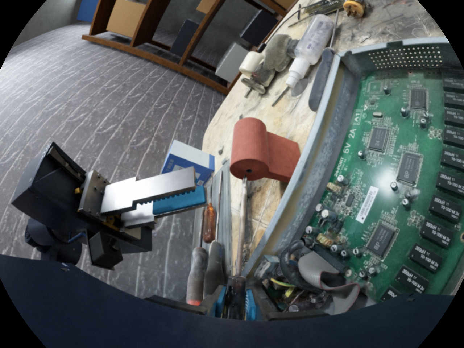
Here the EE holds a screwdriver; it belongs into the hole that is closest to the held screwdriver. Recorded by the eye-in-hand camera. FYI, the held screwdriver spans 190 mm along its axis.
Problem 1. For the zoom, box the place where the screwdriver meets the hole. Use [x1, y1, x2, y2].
[210, 130, 310, 230]
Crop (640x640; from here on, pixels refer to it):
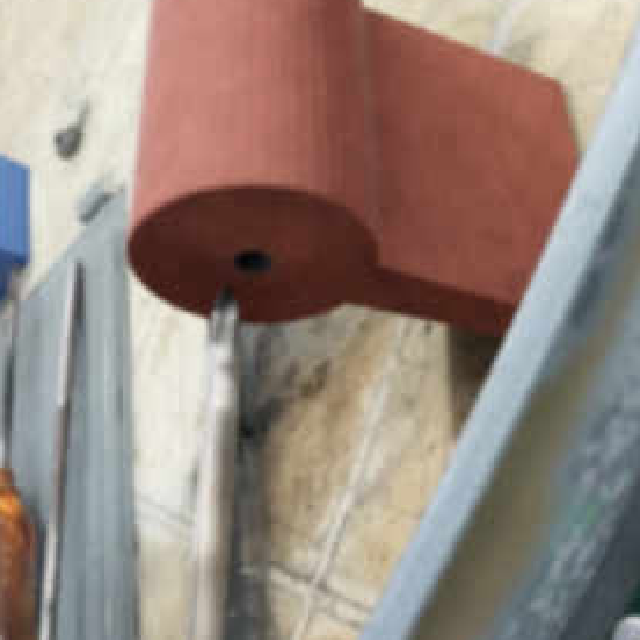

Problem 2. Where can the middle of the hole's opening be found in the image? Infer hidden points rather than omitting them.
(252, 261)

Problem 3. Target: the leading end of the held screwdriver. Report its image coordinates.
(228, 287)

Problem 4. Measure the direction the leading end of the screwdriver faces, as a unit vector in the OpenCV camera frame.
[0.09, -0.88, 0.47]

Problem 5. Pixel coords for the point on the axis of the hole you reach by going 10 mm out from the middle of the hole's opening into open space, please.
(251, 316)

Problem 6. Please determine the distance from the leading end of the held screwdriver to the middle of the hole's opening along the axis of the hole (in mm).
3 mm

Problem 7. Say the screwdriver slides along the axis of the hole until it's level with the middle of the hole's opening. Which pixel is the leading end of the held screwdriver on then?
(229, 271)

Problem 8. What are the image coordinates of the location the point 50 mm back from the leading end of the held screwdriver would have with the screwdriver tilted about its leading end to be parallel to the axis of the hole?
(215, 592)

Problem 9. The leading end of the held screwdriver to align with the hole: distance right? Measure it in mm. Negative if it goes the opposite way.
4

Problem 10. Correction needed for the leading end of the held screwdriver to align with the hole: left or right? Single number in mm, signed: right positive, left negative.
4

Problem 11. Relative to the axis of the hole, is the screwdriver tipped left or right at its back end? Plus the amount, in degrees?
Left, 2°

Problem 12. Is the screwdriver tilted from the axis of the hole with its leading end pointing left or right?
Right

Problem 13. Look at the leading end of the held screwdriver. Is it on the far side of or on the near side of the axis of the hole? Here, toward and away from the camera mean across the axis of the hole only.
Far side

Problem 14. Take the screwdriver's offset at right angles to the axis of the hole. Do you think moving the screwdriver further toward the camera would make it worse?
No

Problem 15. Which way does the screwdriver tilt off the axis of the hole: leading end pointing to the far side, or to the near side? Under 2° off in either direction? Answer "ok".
Near side
